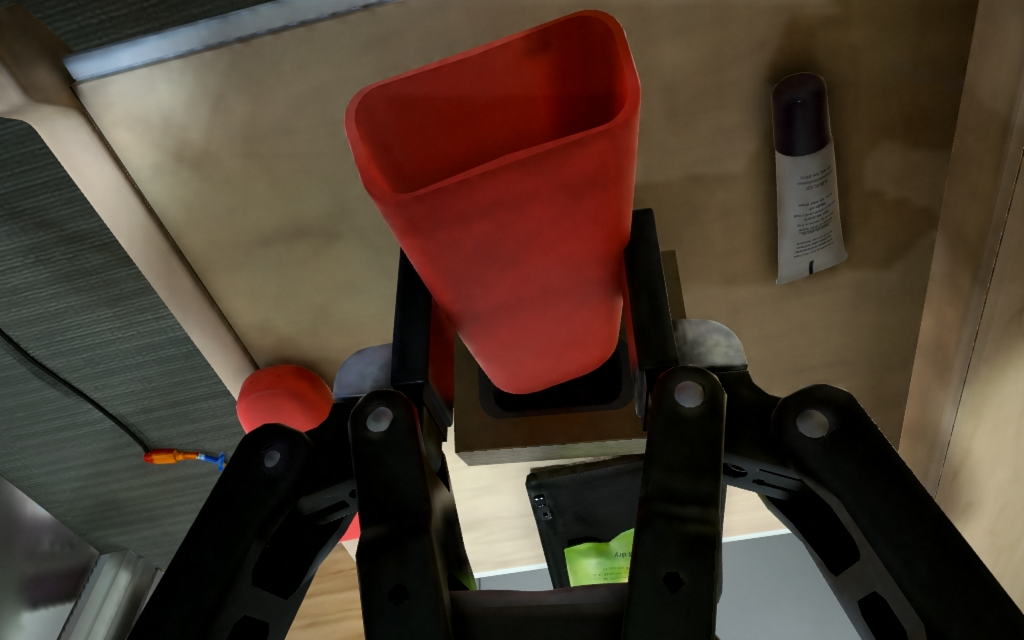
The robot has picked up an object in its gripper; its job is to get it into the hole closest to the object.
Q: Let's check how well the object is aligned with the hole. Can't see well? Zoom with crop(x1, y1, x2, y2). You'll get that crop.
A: crop(340, 80, 810, 550)
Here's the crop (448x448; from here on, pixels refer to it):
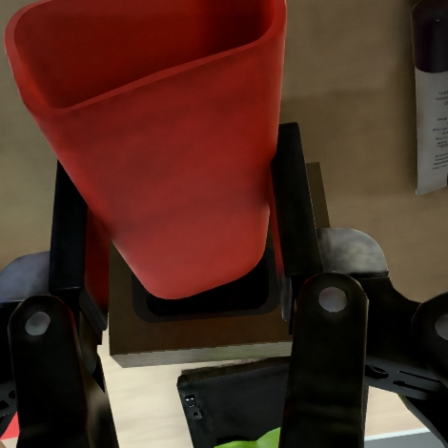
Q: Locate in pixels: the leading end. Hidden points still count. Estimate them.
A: (204, 269)
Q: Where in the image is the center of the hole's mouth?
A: (207, 284)
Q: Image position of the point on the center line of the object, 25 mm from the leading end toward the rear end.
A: (196, 237)
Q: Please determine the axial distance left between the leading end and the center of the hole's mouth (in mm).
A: 4.5
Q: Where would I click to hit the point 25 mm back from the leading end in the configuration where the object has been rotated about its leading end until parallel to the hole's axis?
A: (200, 241)
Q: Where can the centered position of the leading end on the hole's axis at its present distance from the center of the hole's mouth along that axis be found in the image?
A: (206, 280)
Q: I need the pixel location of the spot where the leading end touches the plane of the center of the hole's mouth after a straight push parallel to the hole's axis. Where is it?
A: (204, 273)
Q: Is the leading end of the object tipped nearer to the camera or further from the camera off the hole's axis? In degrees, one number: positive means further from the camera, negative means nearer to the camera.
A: -3
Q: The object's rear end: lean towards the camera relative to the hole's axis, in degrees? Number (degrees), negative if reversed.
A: -3
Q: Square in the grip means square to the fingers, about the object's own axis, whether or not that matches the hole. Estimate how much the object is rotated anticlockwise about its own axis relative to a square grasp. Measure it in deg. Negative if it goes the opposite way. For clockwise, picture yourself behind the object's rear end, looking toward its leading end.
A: 16
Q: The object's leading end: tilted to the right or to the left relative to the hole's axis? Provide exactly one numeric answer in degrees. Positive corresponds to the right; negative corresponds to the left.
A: 2
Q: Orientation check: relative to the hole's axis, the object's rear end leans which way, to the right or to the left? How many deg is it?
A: 2° left
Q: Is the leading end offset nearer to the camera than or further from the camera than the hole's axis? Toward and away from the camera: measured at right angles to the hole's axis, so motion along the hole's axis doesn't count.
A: Further
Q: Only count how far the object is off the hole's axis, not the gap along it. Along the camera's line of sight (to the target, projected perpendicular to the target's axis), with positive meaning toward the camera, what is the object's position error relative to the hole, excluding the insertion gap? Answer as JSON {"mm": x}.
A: {"mm": -3.6}
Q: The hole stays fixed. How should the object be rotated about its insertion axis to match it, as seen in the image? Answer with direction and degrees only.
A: clockwise 15 degrees
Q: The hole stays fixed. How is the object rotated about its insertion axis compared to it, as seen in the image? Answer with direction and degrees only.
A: counterclockwise 15 degrees
